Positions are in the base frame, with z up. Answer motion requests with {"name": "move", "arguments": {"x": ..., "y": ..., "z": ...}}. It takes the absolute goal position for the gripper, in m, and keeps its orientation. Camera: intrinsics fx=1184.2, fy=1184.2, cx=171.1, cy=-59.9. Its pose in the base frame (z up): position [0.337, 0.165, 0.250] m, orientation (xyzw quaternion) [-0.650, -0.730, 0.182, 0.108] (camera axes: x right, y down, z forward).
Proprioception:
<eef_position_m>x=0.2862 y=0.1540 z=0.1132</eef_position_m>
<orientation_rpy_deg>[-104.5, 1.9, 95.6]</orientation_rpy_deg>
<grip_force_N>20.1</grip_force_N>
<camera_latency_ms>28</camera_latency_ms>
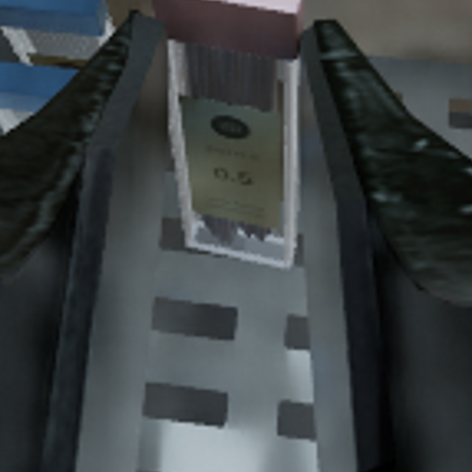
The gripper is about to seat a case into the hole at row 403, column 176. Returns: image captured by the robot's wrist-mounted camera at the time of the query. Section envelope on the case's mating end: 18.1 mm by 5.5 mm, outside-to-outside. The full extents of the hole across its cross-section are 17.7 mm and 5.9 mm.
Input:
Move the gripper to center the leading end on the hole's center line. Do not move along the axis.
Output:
{"name": "move", "arguments": {"x": 0.3118, "y": 0.1453, "z": 0.1132}}
